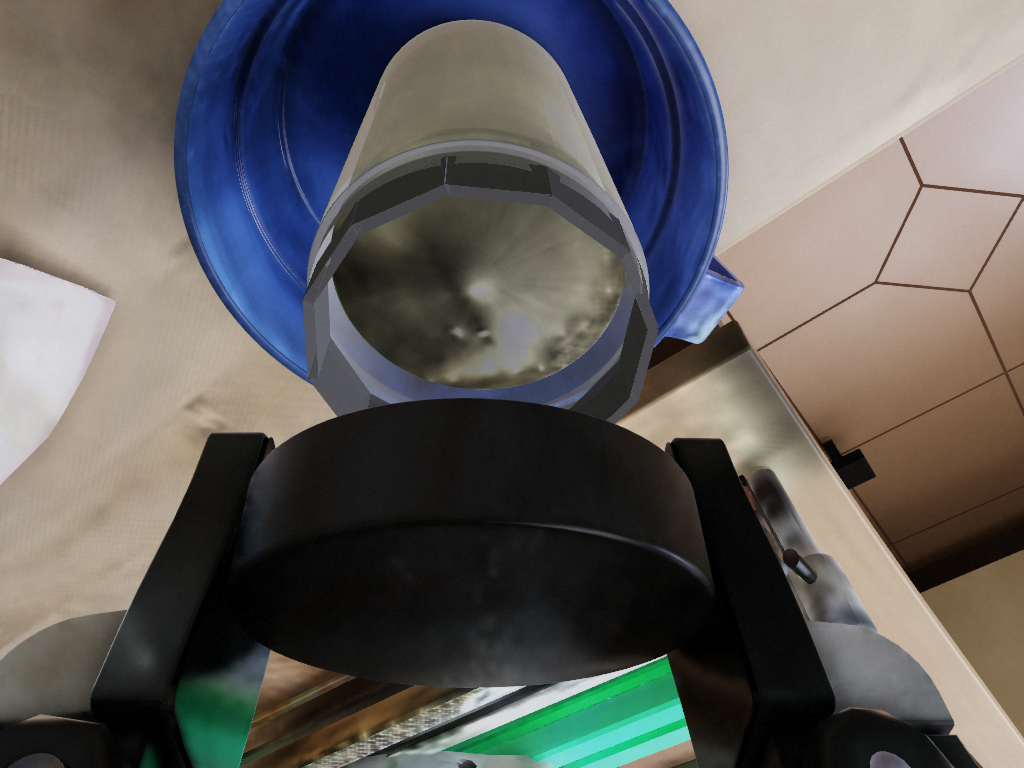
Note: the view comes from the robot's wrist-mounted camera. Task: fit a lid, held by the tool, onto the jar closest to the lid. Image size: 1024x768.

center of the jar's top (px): (480, 353)
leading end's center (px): (475, 519)
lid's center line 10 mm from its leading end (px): (475, 600)
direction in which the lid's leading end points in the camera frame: [-0.03, -0.79, 0.61]
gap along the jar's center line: 18 mm
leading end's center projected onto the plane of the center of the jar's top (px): (476, 423)
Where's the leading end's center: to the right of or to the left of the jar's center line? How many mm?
left, 1 mm
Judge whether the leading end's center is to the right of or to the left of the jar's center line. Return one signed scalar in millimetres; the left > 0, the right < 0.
1
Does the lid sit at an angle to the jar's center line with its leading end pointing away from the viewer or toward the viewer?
toward
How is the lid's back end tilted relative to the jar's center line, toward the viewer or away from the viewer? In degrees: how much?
away, 15°
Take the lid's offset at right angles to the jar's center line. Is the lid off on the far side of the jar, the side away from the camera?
Yes
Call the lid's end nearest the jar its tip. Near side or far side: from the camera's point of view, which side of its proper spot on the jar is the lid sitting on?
Far side
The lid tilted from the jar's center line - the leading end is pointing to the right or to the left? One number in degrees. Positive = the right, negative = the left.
0
